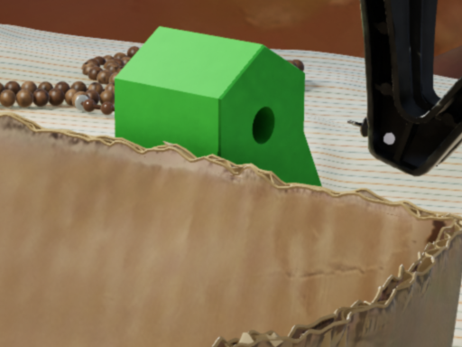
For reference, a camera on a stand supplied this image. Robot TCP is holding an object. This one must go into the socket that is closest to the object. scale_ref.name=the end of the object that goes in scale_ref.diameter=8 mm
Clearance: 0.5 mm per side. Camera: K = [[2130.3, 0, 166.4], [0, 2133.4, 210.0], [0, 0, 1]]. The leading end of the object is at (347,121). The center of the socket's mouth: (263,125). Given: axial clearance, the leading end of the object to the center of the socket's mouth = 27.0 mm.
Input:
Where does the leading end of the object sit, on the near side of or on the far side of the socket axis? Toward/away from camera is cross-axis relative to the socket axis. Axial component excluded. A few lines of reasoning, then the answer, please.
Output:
Leading end at (347,121), socket at (263,125)
Gap along the axis ≈ 27.0 mm
Pushed straight in, it lands at (252,102)
Its miss has a component of 15.0 px to the near side
Scale that way ≈ 2.43 px/mm
Offset = 15.0 / 2.43 = 6.2 mm
Answer: Near side
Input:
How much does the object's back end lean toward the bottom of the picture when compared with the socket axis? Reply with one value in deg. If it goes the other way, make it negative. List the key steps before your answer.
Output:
Leading end at (347,121)
10 mm back along its center line: (384,131)
If it were straight, that would be at (384,128)
The difference has a component of 3.2 px toward the bottom of the picture
At about 4.45 px/mm, that's 3.2 / 4.45 = 0.7 mm
Its back end leans asin(0.7 / 10) = 4° that way, so its leading end points toward the top of the picture
Answer: 4
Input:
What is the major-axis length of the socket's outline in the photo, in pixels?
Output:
38 px
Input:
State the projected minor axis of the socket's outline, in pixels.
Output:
21 px
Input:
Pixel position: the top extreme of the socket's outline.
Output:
(267,106)
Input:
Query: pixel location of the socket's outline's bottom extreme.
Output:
(259,144)
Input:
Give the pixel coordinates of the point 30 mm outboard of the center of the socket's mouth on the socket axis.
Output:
(368,146)
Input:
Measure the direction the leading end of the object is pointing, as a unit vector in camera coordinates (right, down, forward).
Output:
[-0.77, -0.26, 0.58]
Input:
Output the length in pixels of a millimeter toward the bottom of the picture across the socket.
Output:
4.2
